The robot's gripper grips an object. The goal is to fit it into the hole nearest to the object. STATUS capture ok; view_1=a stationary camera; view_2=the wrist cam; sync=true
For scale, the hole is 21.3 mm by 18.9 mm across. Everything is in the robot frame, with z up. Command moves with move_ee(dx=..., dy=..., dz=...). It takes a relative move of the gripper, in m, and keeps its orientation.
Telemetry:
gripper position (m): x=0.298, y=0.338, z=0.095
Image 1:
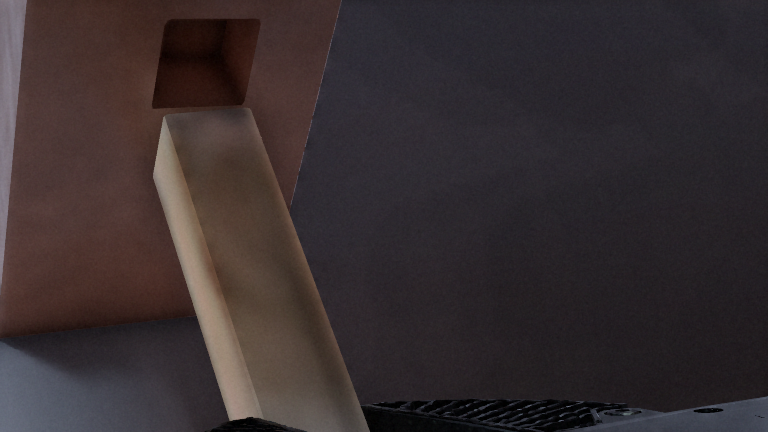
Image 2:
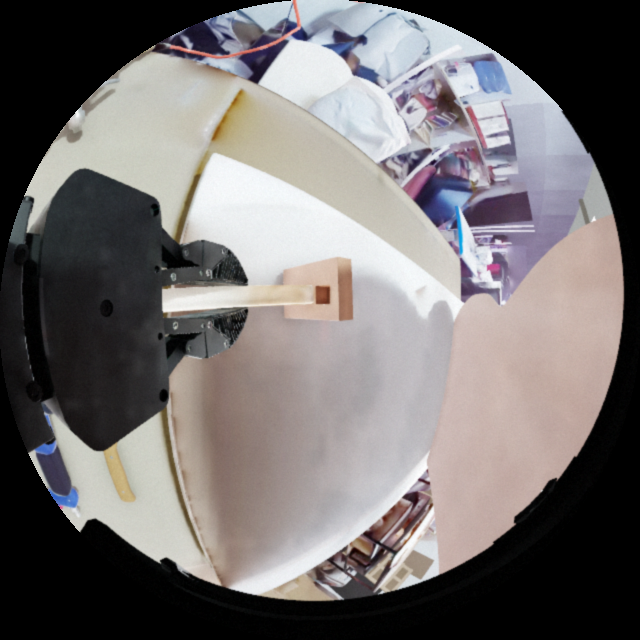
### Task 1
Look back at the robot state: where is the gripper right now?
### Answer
x=0.298, y=0.338, z=0.095
